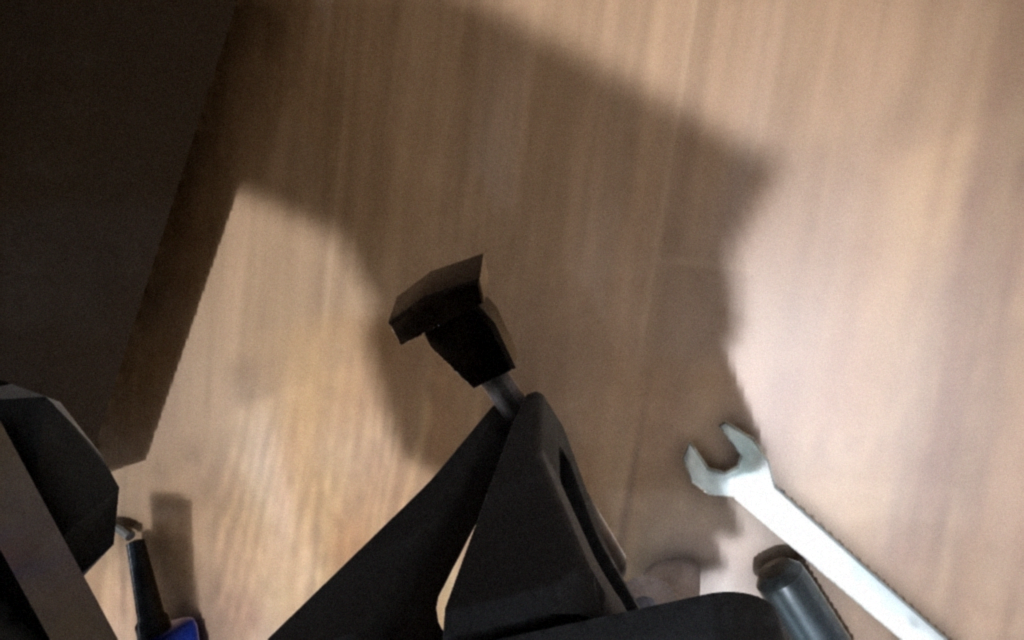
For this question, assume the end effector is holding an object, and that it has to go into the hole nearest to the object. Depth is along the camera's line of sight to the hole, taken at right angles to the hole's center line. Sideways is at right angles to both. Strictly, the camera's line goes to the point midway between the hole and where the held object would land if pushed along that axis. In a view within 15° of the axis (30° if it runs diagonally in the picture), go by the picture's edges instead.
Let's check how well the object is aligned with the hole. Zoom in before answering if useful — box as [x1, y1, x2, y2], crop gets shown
[590, 520, 700, 630]
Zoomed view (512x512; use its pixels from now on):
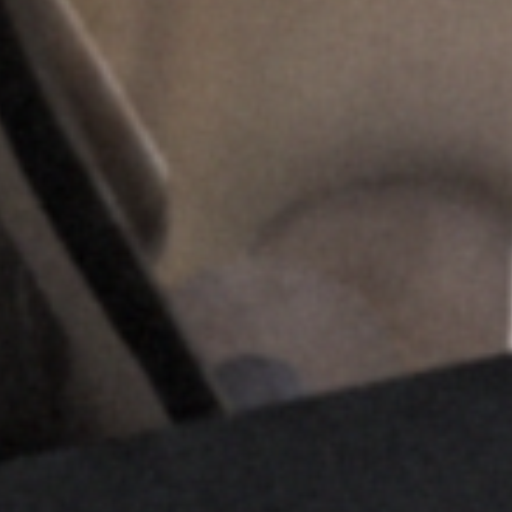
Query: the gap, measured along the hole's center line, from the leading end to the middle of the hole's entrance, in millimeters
16.8 mm
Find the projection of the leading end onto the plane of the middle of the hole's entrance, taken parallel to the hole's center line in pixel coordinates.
(247, 378)
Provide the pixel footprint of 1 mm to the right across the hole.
16.0
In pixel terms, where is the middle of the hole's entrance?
(244, 422)
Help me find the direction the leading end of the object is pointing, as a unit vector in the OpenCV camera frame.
[0.45, 0.74, 0.50]
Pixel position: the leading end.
(148, 243)
